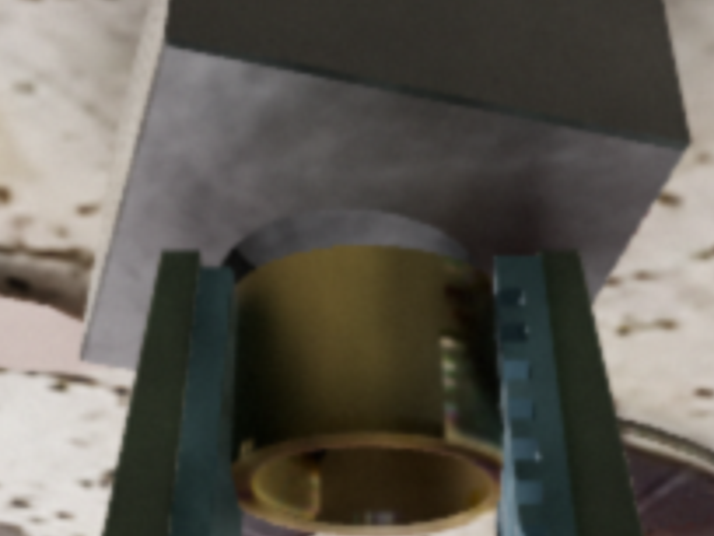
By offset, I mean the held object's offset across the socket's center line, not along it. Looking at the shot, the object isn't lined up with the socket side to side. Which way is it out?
Right

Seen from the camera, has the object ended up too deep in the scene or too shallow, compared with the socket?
Too shallow

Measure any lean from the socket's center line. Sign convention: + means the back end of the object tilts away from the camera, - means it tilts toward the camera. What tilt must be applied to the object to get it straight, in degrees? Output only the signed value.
-12

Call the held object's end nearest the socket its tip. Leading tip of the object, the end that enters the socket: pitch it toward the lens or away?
Away

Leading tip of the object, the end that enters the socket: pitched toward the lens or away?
Toward the lens
